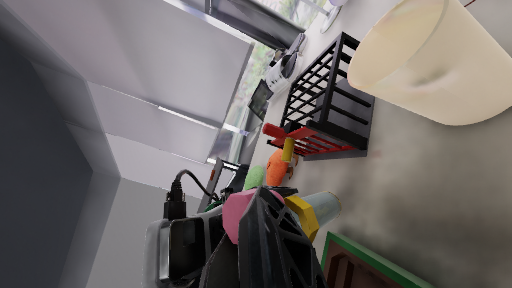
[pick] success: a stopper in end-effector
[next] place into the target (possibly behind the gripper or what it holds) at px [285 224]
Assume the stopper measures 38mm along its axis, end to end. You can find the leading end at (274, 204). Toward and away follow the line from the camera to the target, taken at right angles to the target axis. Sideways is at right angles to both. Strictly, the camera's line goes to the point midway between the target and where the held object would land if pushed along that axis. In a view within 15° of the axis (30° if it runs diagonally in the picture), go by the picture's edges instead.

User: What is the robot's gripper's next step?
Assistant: Tilt the stopper's rear end 4° up in the image and 3° farther from the camera, pivoting on its leading end. Move the stopper 1.5 cm down in the image. Then push it straight in.
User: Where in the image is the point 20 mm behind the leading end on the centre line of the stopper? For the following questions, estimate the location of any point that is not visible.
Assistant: (257, 211)
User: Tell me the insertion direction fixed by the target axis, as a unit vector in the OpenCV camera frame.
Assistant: [0.68, 0.10, 0.73]
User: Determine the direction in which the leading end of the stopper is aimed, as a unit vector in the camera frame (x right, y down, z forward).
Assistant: [0.62, 0.06, 0.78]
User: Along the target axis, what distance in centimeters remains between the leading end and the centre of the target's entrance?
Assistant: 0.5 cm
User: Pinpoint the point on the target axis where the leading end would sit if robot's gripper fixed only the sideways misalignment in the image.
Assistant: (281, 226)
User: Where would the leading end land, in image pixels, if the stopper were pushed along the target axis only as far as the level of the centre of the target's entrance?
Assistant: (278, 203)
